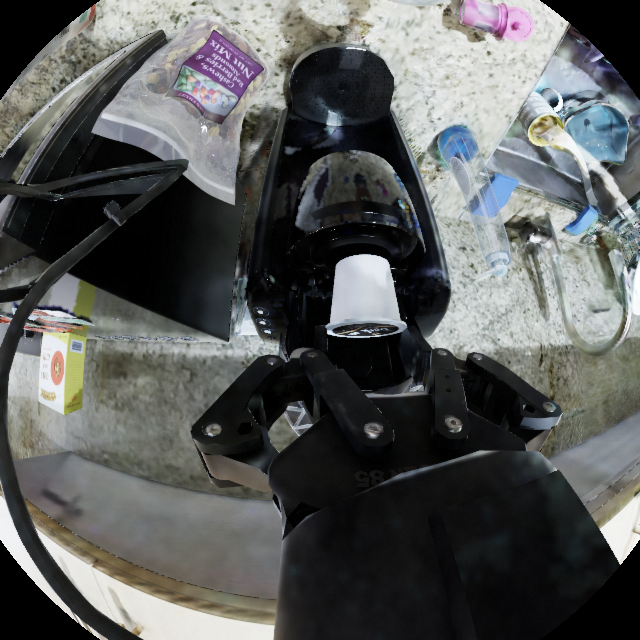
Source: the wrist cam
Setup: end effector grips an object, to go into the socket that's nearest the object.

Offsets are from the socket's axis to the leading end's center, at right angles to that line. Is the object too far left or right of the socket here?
right
